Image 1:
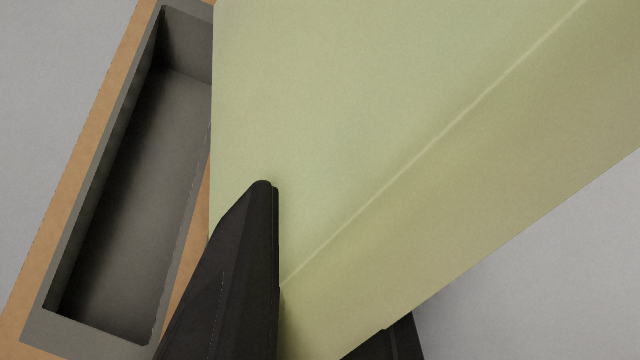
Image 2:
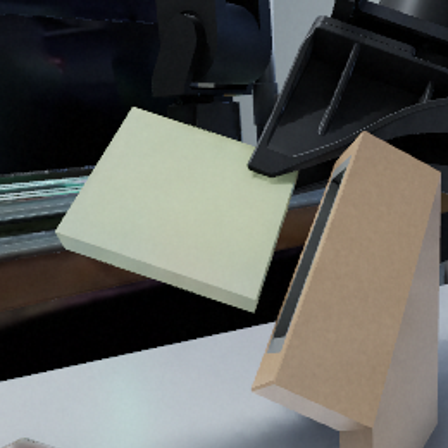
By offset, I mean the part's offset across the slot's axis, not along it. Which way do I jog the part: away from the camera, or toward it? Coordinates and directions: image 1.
away

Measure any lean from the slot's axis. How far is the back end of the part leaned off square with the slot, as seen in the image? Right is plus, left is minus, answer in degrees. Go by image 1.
15°

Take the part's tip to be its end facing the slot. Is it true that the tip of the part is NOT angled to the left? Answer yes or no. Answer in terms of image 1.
no

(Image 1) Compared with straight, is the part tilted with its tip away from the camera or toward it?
It's tilted with its tip toward the camera.

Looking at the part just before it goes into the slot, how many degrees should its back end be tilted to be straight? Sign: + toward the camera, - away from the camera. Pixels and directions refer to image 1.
+4°

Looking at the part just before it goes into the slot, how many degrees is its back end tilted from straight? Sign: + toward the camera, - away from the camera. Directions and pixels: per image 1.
-4°

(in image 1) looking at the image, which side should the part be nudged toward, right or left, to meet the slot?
left

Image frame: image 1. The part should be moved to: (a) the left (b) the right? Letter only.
a

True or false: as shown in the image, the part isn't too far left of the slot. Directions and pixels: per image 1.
True

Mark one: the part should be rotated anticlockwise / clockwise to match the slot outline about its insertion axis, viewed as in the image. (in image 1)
clockwise
